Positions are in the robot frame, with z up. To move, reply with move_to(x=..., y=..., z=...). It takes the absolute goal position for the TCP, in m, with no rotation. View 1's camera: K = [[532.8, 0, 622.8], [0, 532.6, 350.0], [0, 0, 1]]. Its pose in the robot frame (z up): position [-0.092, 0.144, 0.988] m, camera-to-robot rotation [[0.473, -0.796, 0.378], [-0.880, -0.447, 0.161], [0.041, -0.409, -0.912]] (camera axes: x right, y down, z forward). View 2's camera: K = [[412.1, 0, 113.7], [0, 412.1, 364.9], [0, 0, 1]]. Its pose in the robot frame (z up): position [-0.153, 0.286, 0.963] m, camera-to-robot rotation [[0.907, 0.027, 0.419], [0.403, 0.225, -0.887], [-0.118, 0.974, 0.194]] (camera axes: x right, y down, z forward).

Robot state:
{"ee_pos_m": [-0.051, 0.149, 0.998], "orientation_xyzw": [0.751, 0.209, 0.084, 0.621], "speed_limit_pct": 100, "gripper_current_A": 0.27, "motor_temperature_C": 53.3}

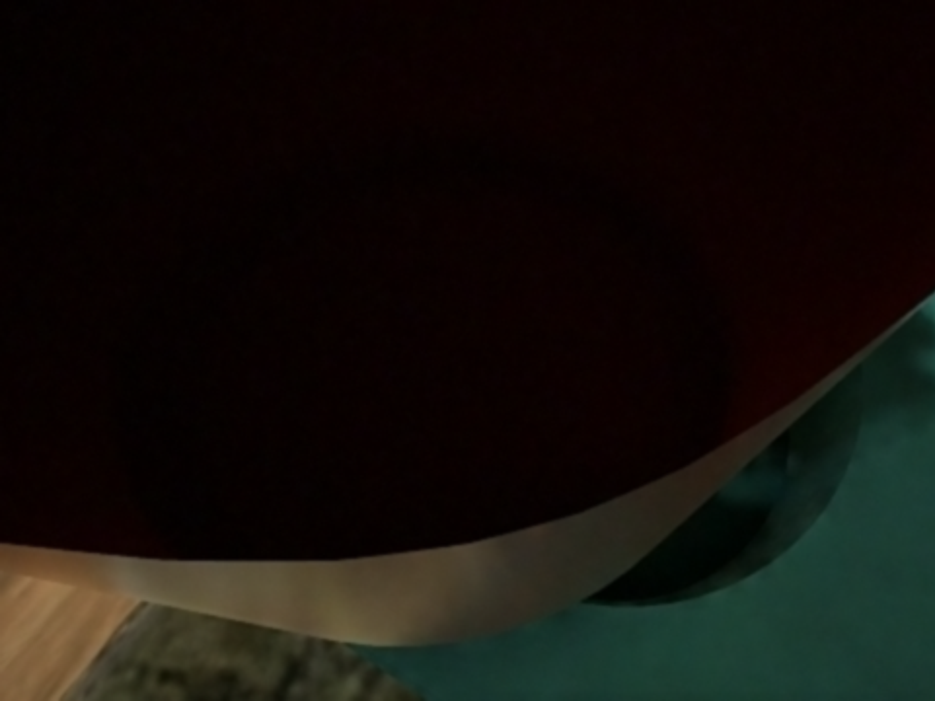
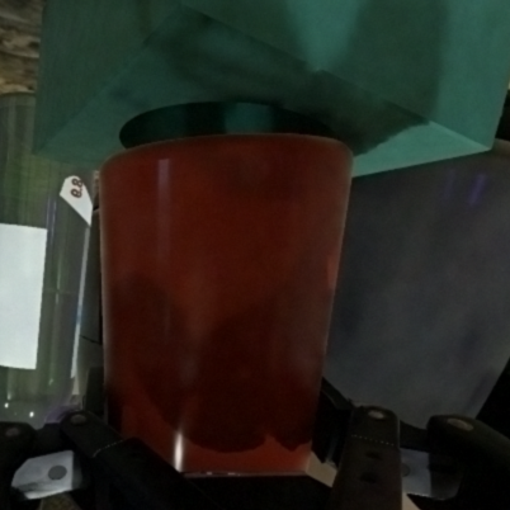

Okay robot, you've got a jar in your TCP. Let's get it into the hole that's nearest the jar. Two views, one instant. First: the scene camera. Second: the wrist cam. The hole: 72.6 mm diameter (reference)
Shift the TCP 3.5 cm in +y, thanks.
move_to(x=-0.051, y=0.184, z=0.998)
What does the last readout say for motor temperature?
53.3 C
